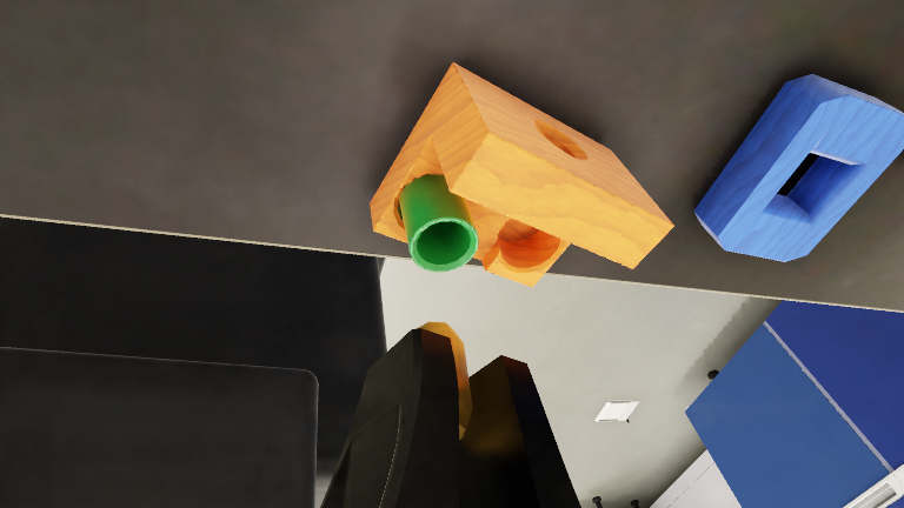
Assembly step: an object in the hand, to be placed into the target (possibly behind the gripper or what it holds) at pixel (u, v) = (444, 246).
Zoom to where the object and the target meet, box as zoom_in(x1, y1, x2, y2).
zoom_in(300, 180, 540, 420)
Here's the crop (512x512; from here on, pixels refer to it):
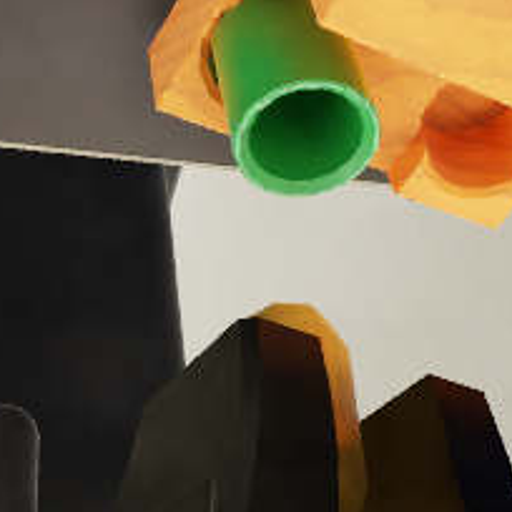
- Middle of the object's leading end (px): [285, 329]
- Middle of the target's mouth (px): [308, 142]
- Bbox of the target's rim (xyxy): [244, 90, 370, 190]
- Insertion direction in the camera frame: [-0.19, -0.63, 0.75]
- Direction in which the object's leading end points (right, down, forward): [-0.09, -0.66, 0.74]
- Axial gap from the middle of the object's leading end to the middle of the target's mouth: 30.2 mm
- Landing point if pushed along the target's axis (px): [243, 138]
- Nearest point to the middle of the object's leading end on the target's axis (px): [361, 329]
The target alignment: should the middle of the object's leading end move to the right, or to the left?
Right
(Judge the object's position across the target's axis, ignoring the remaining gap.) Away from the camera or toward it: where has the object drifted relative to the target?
Toward it
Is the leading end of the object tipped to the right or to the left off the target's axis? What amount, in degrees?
6° right
